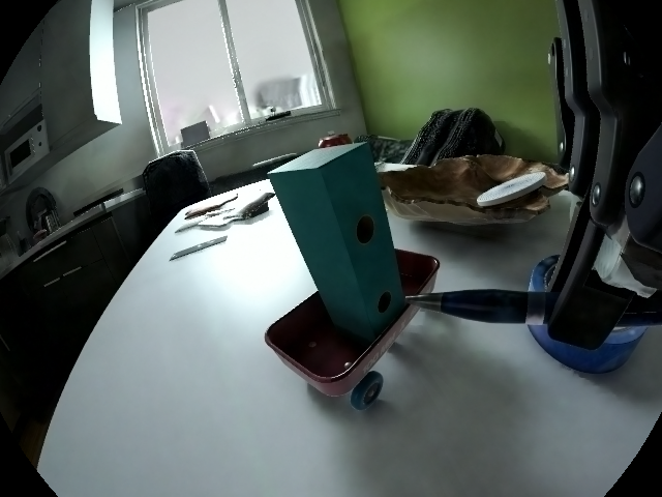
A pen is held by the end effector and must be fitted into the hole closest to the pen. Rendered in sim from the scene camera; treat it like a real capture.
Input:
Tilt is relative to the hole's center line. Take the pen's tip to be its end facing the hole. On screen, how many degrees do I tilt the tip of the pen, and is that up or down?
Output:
11.1°, up
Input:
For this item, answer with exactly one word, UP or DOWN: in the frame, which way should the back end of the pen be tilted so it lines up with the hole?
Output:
DOWN
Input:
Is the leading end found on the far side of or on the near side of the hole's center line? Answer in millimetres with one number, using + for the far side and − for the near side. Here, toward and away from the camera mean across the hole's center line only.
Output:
-3.7
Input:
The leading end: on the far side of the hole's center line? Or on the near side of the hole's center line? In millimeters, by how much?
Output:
Near side, 3.7 mm
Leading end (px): (406, 299)
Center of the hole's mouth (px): (384, 302)
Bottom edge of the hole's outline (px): (380, 312)
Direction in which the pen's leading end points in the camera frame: [-0.76, 0.01, 0.66]
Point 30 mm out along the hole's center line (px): (451, 325)
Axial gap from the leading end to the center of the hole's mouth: 10.7 mm
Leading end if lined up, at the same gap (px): (406, 309)
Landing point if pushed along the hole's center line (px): (383, 291)
